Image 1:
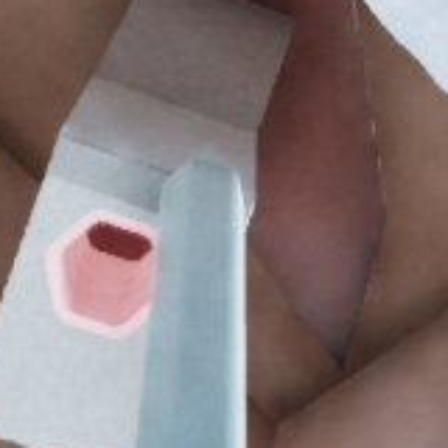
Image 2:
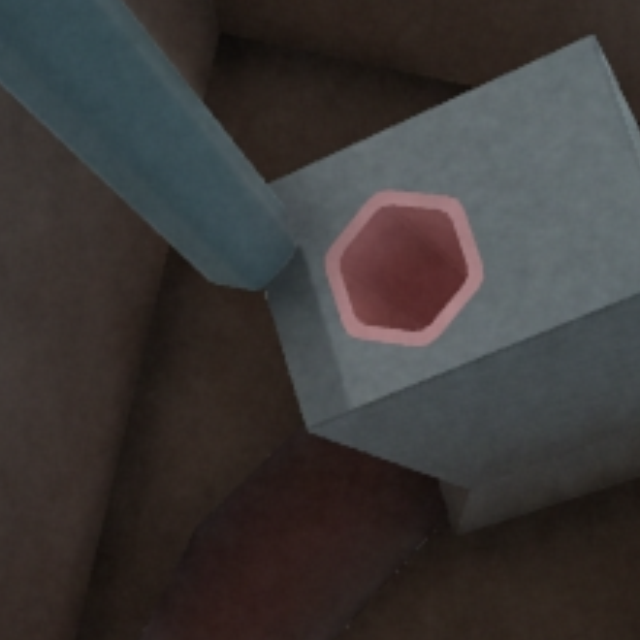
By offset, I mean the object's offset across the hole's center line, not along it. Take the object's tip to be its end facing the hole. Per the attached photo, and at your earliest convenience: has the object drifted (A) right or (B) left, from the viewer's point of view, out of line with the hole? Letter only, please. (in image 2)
B
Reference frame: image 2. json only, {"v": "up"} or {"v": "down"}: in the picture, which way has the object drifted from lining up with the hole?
{"v": "up"}
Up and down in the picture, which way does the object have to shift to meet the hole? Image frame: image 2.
Down
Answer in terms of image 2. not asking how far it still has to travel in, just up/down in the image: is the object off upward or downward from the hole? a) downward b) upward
b
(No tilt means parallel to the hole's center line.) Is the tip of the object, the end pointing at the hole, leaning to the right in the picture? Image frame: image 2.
No
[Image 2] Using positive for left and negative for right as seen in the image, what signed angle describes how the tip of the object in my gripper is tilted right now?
6°
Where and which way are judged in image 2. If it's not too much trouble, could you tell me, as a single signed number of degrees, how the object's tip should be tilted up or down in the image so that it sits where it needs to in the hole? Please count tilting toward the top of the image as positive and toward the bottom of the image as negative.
+5°
